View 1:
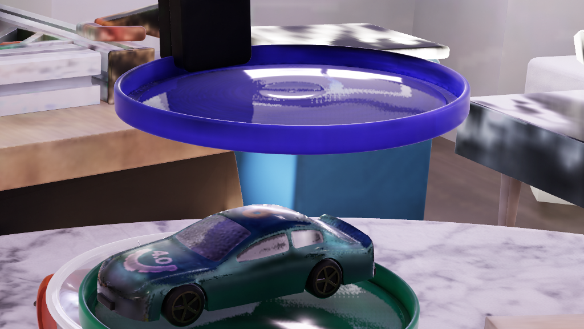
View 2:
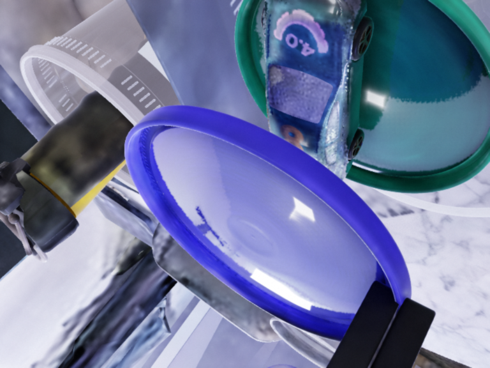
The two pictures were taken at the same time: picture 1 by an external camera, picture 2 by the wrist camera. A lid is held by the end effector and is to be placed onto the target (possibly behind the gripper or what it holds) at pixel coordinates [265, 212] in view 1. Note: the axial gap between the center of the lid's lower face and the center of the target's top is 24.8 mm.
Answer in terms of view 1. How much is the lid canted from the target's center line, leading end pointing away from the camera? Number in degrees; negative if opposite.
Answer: 1.3
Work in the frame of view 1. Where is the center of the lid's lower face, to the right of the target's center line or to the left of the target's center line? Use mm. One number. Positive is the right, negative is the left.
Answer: 5
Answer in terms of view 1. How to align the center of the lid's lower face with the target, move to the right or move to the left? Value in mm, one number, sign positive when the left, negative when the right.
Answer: 5
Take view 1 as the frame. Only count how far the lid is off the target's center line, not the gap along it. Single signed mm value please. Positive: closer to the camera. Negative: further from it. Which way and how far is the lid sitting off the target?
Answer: -9
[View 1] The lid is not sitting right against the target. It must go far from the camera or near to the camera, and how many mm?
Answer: Near to the camera, by 9 mm.
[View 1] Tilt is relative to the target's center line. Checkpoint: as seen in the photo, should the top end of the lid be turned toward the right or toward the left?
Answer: right
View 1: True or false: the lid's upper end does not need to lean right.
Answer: false
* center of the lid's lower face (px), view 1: (291, 107)
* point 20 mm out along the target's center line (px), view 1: (271, 134)
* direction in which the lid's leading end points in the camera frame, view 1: [-0.01, 0.95, 0.30]
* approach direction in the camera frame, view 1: [-0.07, 0.96, 0.27]
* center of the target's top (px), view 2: (290, 138)
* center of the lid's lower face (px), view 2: (260, 226)
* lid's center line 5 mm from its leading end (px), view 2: (251, 239)
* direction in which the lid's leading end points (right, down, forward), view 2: [0.56, -0.69, 0.46]
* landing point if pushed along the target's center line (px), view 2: (306, 163)
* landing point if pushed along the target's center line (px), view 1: (285, 202)
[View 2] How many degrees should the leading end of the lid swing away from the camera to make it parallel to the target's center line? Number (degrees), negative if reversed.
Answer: -3.8
